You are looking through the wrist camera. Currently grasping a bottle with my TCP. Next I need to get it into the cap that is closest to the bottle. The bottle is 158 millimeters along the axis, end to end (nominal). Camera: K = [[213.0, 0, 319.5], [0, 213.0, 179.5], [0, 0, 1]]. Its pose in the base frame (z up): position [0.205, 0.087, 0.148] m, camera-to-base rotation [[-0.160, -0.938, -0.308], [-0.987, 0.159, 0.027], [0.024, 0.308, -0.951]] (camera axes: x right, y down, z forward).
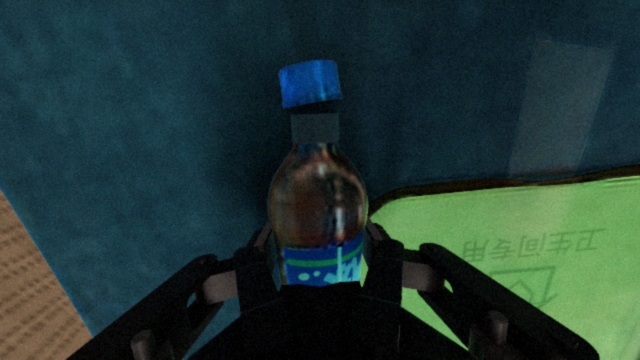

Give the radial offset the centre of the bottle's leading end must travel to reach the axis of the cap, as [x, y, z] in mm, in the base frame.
[0.0, 0.0, 0.4]
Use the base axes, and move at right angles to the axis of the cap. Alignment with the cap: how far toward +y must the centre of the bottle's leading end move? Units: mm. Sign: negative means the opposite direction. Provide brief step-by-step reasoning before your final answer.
Move to the right ≈ 0.0 mm, along [0.00, -1.00, 0.00]
Move away from the viewer ≈ -0.4 mm, along [0.01, 0.00, -1.00]
y: 0.0 × -1.0 + -0.4 × 0.0 = 0.0 mm
=> 0.0
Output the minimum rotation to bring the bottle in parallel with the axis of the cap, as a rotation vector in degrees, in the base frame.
[0, -1, 7]
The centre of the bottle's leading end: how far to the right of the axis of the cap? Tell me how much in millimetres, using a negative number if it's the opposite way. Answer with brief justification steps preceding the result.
Leading end at (314, 113), cap at (313, 103)
Gap along the axis ≈ 5.3 mm
Pushed straight in, it lands at (313, 103)
Its miss has a component of 0.0 px to the right
Scale that way ≈ 1.91 px/mm
Offset = 0.0 / 1.91 = 0.0 mm
=> 0.0
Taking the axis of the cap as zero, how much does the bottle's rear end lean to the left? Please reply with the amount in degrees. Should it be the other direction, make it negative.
7
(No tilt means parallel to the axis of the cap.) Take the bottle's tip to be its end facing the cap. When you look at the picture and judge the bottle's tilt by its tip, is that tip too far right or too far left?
The tip is too far right.
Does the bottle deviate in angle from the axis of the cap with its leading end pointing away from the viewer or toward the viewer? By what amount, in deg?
1° away
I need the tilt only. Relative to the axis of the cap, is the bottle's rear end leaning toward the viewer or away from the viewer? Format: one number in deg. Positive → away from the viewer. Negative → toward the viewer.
-1
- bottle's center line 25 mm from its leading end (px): (316, 159)
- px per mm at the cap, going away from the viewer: 0.0
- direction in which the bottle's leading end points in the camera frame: [-0.03, -0.95, -0.30]
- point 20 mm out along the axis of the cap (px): (319, 141)
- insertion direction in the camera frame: [-0.16, -0.93, -0.32]
